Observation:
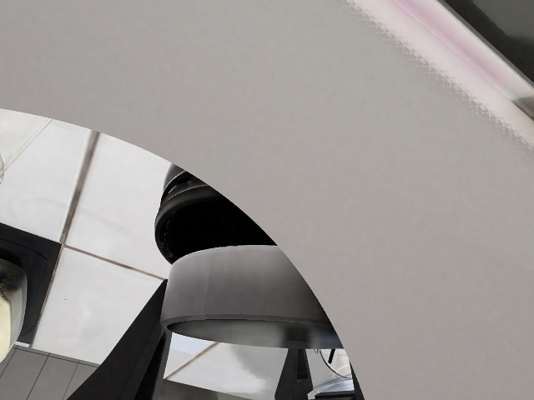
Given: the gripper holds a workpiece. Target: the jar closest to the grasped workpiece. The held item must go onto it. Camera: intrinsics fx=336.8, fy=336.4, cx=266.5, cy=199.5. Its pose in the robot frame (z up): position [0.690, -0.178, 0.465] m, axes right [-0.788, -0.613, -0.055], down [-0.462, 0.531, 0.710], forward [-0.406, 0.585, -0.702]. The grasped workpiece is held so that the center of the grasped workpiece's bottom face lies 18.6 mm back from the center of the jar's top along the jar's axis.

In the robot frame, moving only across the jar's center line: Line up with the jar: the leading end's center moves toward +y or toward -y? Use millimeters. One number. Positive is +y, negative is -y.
17.8

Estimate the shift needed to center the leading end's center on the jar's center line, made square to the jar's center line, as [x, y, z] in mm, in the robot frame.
[7.9, 17.8, 0.0]

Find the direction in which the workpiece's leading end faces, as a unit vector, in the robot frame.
[0.16, -0.22, -0.96]

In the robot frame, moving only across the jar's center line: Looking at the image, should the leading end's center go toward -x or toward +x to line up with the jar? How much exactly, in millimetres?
+x, 7.9 mm

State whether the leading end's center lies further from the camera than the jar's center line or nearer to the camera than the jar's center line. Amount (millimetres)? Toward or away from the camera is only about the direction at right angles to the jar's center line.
Nearer, 10.8 mm

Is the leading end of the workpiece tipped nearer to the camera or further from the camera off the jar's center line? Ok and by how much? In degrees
Nearer, 15.9 degrees

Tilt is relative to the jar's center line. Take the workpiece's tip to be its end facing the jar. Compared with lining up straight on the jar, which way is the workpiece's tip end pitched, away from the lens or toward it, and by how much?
Toward the lens, 15.9°
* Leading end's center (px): x=273, y=281
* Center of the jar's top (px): x=230, y=249
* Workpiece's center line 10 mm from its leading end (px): x=272, y=313
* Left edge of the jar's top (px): x=153, y=241
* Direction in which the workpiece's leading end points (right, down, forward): [0.06, -0.88, 0.48]
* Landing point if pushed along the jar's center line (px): x=275, y=236
